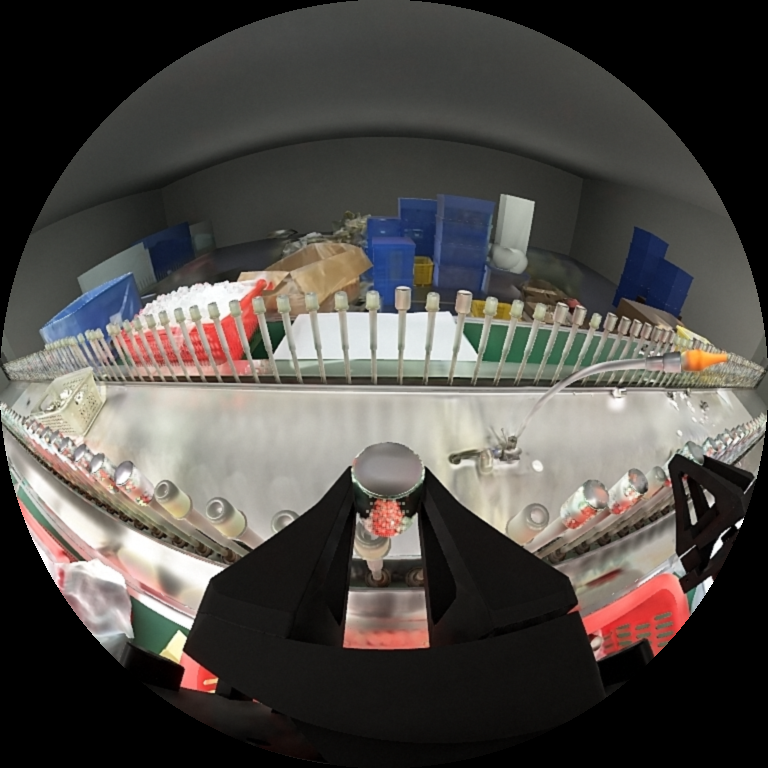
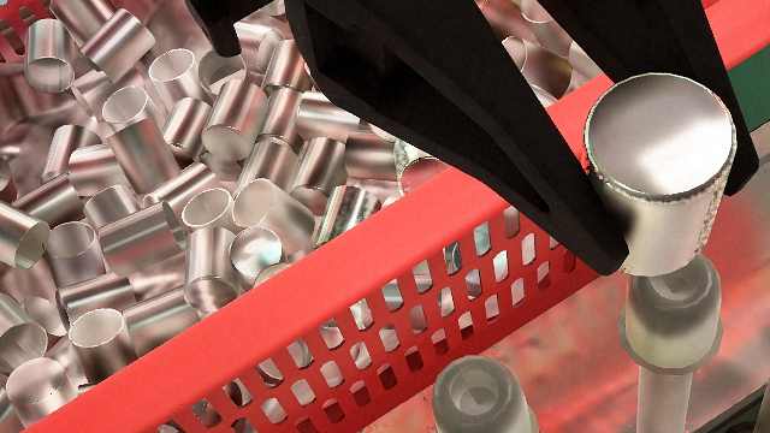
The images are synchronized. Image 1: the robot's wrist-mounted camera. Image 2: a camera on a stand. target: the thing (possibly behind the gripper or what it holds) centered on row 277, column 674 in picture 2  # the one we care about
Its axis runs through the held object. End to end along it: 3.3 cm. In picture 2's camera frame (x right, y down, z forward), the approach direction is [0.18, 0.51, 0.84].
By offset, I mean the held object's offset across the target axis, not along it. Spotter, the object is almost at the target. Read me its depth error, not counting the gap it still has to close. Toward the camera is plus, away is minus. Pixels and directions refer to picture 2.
+5.3 mm

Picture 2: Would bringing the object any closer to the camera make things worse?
Yes

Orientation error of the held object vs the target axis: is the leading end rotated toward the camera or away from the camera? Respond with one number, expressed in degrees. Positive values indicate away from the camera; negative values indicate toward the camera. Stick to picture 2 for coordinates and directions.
5

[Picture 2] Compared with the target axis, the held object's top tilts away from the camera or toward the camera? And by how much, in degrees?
toward, 5°
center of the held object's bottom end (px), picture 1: (386, 510)
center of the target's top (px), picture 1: (370, 531)
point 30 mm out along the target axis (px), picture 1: (367, 513)
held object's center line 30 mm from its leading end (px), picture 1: (388, 470)
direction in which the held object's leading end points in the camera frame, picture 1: [-0.01, 0.82, 0.57]
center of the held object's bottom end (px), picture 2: (644, 215)
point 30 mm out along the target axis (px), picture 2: (679, 206)
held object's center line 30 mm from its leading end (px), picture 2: (658, 139)
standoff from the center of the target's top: 34.9 mm
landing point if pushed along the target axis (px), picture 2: (642, 297)
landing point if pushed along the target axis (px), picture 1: (385, 532)
